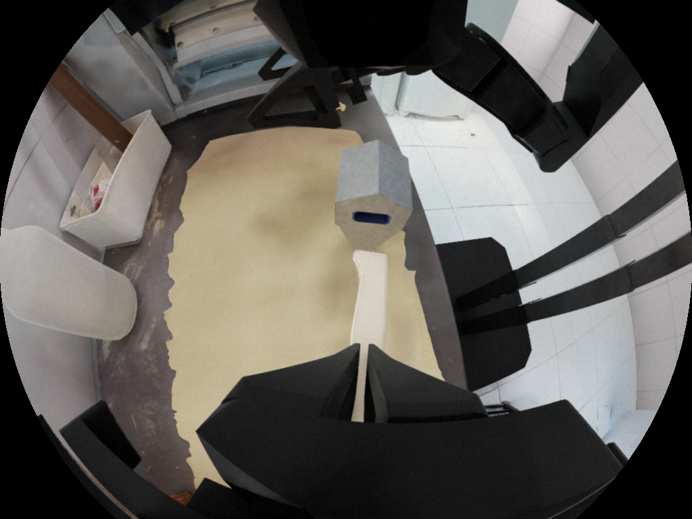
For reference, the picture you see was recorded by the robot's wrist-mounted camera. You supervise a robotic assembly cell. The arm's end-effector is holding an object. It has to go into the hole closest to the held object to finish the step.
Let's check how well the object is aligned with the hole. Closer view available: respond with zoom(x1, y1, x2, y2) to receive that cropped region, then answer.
zoom(270, 190, 470, 390)
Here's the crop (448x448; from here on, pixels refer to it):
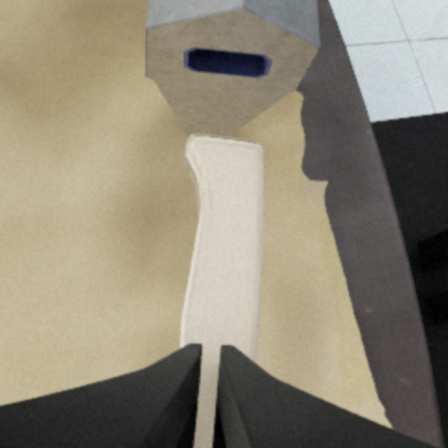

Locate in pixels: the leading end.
(224,141)

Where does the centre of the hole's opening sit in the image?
(227,63)

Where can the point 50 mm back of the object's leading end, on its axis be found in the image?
(213,328)

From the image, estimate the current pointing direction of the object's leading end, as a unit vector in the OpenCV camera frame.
[0.09, -0.89, 0.45]

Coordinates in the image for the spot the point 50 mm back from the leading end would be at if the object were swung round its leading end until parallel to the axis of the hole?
(214,330)

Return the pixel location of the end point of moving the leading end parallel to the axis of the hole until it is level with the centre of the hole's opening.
(227,57)

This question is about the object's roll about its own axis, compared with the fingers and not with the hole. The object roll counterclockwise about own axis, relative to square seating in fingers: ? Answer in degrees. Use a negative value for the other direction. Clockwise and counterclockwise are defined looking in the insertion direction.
-10

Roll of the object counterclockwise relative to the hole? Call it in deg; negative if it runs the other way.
-2

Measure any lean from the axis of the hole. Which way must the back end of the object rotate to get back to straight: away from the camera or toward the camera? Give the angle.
Away from the camera, 7°

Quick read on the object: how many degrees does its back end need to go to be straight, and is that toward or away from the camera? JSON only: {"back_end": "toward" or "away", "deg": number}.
{"back_end": "away", "deg": 7}

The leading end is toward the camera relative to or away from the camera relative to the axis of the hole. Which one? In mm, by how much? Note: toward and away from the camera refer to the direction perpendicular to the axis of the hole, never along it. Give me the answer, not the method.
Toward, 3.3 mm

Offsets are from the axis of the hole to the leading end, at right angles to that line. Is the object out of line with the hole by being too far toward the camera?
Yes
